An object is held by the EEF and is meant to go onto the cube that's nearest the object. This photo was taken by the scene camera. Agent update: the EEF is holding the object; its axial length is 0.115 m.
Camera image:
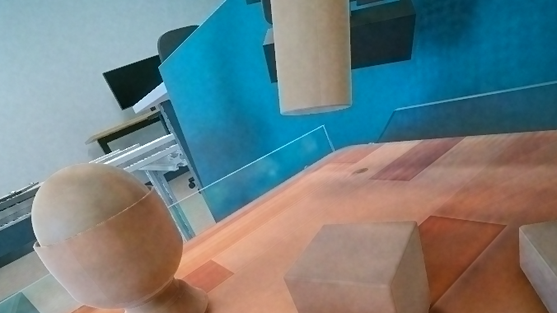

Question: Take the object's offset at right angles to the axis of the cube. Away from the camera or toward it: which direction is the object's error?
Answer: Toward the camera.

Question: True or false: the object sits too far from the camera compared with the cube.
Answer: False

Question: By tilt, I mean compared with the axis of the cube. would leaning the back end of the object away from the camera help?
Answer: no

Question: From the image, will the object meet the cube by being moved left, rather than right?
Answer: Yes

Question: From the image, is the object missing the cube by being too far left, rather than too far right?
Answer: No

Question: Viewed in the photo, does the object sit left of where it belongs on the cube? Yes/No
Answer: No

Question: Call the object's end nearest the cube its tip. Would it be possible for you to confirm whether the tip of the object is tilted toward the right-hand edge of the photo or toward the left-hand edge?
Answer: It is tilted toward the left-hand edge.

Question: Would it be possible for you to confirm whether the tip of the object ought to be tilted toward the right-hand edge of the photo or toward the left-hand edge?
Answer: It ought to be tilted toward the right-hand edge.
